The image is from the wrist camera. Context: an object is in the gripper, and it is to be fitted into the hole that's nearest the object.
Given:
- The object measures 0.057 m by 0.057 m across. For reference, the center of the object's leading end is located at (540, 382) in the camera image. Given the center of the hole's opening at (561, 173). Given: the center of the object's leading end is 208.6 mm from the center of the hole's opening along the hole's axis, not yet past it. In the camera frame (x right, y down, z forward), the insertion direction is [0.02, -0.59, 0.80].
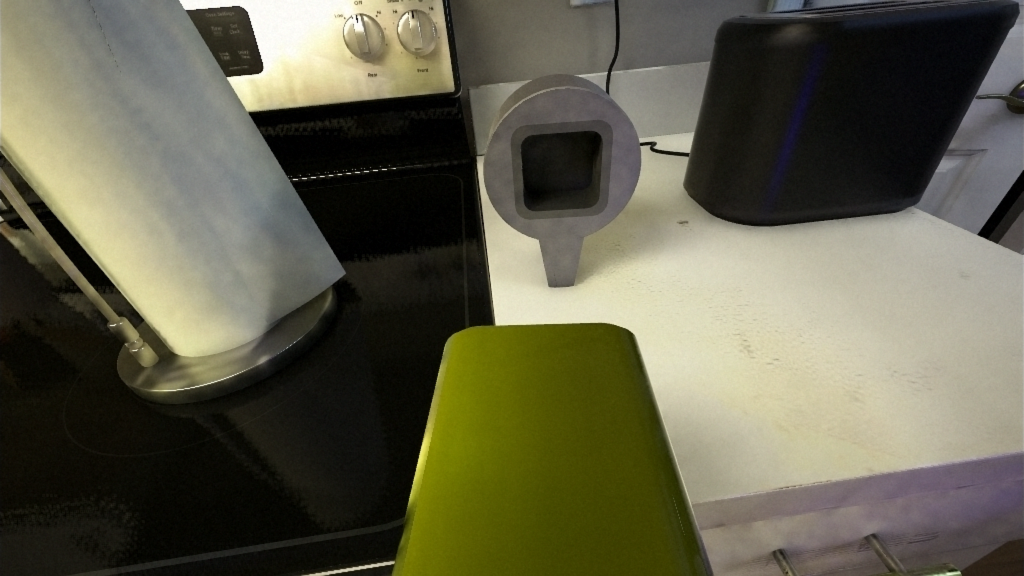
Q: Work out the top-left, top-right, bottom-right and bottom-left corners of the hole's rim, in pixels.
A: (519, 135), (603, 129), (598, 207), (524, 212)

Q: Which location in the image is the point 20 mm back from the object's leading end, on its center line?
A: (543, 436)

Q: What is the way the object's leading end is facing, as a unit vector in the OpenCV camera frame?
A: [0.03, -0.60, 0.80]

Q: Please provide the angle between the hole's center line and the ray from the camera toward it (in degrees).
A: 21

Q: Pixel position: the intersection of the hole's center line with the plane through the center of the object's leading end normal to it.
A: (614, 392)

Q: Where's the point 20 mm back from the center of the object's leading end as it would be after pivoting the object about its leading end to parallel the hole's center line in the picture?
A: (543, 436)

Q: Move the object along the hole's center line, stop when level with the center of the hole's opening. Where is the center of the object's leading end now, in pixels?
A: (528, 167)

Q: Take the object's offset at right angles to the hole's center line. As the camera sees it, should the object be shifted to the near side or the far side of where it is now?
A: the far side

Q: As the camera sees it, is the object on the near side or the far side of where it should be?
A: the near side

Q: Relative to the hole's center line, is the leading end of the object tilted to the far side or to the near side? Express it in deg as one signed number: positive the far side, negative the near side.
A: 0

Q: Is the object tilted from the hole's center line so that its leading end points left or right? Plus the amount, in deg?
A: 1 deg right
